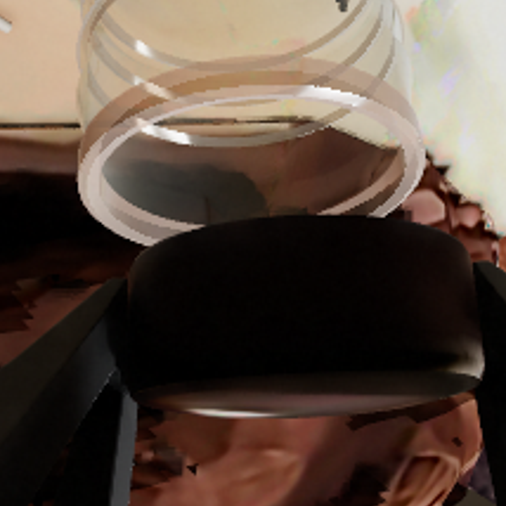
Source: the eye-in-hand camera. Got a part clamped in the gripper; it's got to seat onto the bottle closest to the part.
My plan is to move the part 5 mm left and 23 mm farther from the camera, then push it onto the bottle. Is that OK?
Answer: Not yet. That move goes the wrong way. Swing the part's rear end 4° right and 4° closer to the camera, pivoting on its leading end. Move the part 5 mm left and 23 mm closer to the camera. Then guide it straight on.
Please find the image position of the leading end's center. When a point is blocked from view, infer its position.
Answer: (300, 275)
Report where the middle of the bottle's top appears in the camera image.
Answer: (253, 191)
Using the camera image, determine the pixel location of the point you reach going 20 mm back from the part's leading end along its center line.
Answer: (306, 399)
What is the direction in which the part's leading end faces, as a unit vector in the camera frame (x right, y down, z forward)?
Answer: [-0.05, -0.85, 0.52]
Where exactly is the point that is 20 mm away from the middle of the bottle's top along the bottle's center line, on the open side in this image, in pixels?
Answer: (268, 336)
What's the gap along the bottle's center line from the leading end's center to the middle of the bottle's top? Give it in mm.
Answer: 4 mm
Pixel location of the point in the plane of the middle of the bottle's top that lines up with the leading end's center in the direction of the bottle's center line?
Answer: (297, 254)
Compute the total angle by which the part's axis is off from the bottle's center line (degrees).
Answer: 6°
